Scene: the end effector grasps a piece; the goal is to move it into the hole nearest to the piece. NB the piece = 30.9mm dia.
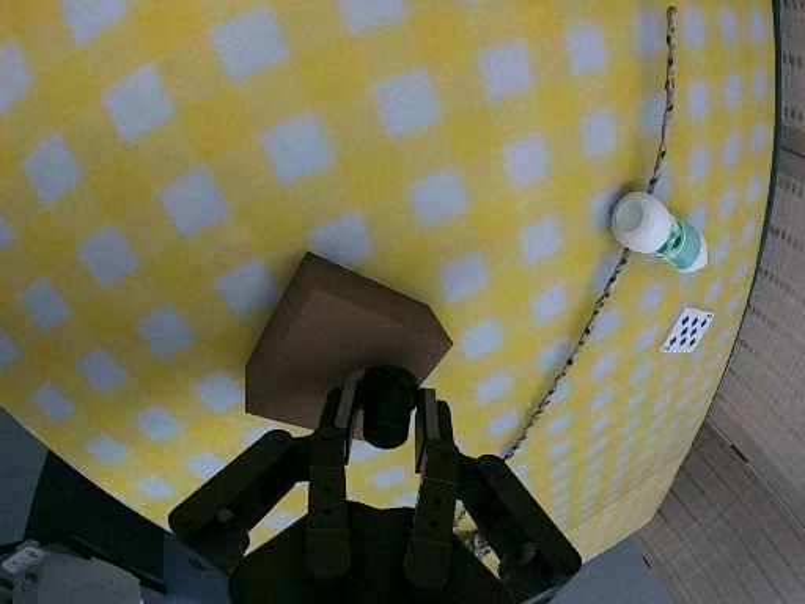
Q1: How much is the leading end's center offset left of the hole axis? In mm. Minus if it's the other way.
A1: -10.0
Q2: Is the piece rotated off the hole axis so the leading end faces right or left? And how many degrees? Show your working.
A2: Leading end at x=389, y=387
30 mm back along its center line: x=385, y=432
If it were straight, that would be at x=407, y=431
The difference has a component of 20.6 px left
At about 2.22 px/mm, that's 20.6 / 2.22 = 9.3 mm
Its tail end leans asin(9.3 / 30) = 18° that way, so its leading end points right
Answer: 18 deg right
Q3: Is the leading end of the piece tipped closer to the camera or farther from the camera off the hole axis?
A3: farther
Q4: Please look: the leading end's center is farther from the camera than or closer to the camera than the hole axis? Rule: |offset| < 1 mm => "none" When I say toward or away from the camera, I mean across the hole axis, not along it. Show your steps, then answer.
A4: Leading end at x=389, y=387, hole at x=369, y=389
Gap along the axis ≈ 9.5 mm
Pushed straight in, it lands at x=384, y=374
Its miss has a component of 8.5 px closer to the camera
Scale that way ≈ 1.33 px/mm
Offset = 8.5 / 1.33 = 6.4 mm
Answer: closer
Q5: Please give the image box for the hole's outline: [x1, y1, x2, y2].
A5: [339, 366, 398, 409]
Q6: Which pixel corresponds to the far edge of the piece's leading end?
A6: x=395, y=408
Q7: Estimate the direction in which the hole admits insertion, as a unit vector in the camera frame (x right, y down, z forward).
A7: [-0.29, -0.52, 0.80]
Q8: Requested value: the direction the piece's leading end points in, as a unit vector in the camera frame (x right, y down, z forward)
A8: [0.04, -0.51, 0.86]
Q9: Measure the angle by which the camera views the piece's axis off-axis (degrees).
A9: 43
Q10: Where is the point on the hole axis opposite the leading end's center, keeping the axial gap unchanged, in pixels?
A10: x=374, y=401
